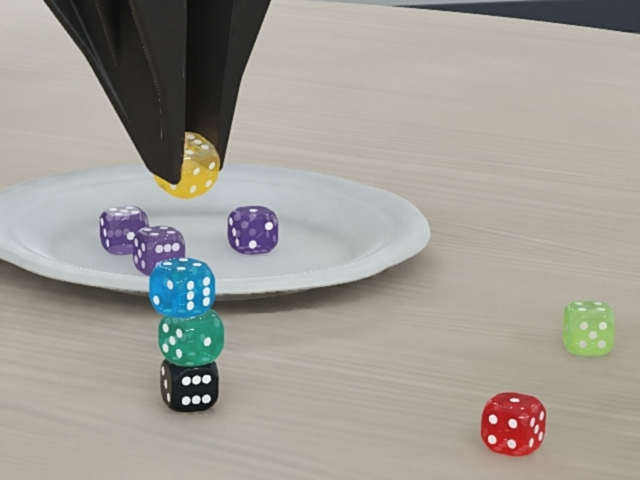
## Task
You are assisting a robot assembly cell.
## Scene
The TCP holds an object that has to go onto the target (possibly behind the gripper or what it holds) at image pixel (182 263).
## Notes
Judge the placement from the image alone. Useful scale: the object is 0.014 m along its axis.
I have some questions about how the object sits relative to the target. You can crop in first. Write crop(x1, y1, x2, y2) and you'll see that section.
crop(60, 80, 280, 300)
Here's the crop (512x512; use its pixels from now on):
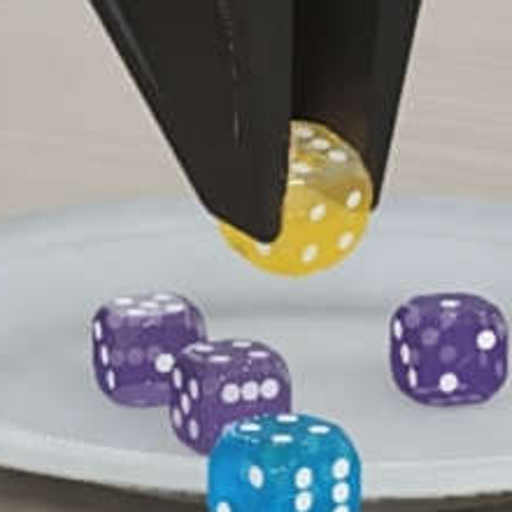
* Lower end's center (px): (284, 247)
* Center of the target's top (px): (285, 428)
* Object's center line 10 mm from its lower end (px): (297, 177)
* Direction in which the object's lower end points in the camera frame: [-0.19, 0.82, 0.54]
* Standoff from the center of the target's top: 20 mm
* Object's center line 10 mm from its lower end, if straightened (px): (285, 167)
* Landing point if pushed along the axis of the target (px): (282, 402)

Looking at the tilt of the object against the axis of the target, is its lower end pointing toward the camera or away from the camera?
Away

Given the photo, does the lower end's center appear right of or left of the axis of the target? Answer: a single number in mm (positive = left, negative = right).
0

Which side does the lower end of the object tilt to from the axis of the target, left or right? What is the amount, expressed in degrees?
Left, 8°

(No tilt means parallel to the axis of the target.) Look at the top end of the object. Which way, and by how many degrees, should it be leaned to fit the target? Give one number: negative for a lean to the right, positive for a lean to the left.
+8°

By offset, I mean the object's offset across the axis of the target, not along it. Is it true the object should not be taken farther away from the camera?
Yes

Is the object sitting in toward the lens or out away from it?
out
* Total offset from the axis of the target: 11 mm
